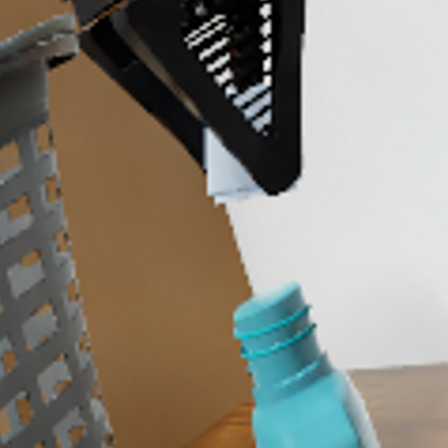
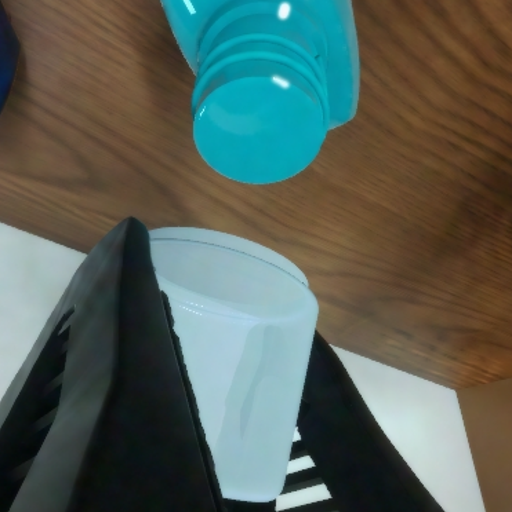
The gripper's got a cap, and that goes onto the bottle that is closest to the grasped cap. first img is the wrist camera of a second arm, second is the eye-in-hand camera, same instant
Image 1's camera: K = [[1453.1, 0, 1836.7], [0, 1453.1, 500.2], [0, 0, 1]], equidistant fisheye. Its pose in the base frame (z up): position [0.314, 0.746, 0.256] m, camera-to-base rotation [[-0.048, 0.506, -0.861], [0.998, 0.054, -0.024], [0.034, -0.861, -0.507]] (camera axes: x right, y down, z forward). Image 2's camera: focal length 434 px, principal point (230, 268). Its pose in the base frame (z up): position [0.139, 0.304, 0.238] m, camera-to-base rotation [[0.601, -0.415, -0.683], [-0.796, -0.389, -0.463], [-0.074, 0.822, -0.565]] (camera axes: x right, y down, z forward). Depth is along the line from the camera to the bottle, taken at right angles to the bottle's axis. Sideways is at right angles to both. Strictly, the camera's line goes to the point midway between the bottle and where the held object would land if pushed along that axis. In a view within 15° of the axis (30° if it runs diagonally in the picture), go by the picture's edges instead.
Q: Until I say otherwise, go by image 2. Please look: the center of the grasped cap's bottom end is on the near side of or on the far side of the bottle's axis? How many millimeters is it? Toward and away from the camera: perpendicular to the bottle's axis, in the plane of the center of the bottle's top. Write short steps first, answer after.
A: Image 2: leading end at (220, 272), bottle at (257, 140)
Image 1: leading end at (255, 197), bottle at (265, 297)
Let g be the gap along the axis, d the offset away from image 2's camera, and s the offset to the right in image 2
s ≈ -4.8 mm
In image 2 it looks 22.0 mm out along the axis: 0.63 g + 0.78 d + 0.03 s = 22.0
In image 1 it looks 29.5 mm out along the axis: 0.99 g + 0.14 d + 0.08 s = 29.5
Solving: g = 29.5 mm, d = 4.5 mm
Answer: 4.5 mm to the far side

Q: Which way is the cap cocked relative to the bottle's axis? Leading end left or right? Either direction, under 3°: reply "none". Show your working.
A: Leading end at (220, 272)
10 mm back along its center line: (205, 327)
If it were straight, that would be at (215, 324)
The difference has a component of 9.7 px left
At about 6.23 px/mm, that's 9.7 / 6.23 = 1.6 mm
Its back end leans asin(1.6 / 10) = 9° that way, so its leading end points right
Answer: Right

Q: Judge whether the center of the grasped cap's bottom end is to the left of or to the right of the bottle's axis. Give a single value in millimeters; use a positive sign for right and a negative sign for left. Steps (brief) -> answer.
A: Leading end at (220, 272), bottle at (257, 140)
Gap along the axis ≈ 29.7 mm
Pushed straight on, it lands at (232, 155)
Its miss has a component of 23.3 px left
Scale that way ≈ 4.87 px/mm
Offset = 23.3 / 4.87 = 4.8 mm
Answer: -4.8

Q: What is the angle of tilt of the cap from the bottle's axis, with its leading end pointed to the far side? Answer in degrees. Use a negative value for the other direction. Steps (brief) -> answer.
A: Leading end at (220, 272)
10 mm back along its center line: (205, 327)
If it were straight, that would be at (215, 324)
The difference has a component of 5.7 px to the far side
At about 2.82 px/mm, that's 5.7 / 2.82 = 2.0 mm
Its back end leans asin(2.0 / 10) = 12° that way, so its leading end points to the near side
Answer: -12
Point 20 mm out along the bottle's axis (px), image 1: (247, 235)
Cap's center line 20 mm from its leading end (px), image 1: (252, 130)
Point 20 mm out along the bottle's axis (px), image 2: (252, 214)
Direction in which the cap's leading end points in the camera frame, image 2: [0.23, -0.90, 0.38]
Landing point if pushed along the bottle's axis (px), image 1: (281, 287)

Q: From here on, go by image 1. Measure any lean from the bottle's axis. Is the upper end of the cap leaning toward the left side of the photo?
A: No

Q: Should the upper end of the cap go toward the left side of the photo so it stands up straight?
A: Yes
